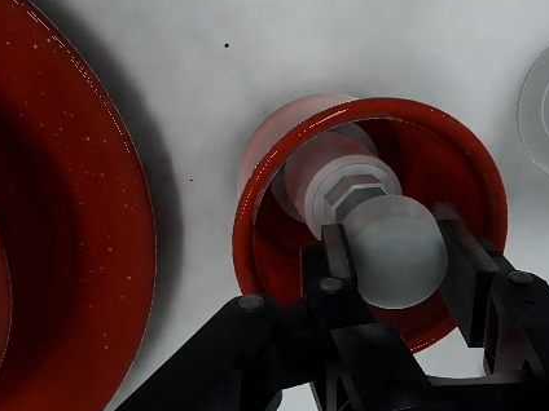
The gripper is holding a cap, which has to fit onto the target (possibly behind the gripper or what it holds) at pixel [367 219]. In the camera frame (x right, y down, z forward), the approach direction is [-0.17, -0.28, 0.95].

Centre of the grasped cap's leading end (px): (387, 243)
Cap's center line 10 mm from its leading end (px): (394, 258)
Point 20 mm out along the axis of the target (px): (387, 240)
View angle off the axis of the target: 26°
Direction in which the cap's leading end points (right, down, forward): [-0.03, -0.35, 0.94]
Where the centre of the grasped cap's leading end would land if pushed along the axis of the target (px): (371, 225)
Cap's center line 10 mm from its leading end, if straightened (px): (398, 255)
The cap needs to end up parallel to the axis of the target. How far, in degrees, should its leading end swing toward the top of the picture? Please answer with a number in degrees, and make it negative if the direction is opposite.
-4
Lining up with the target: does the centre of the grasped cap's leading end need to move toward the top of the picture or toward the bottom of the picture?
Up
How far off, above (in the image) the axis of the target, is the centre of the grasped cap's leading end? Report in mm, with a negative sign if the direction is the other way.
-2
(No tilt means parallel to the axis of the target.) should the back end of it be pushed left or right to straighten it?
right
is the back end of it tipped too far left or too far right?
left
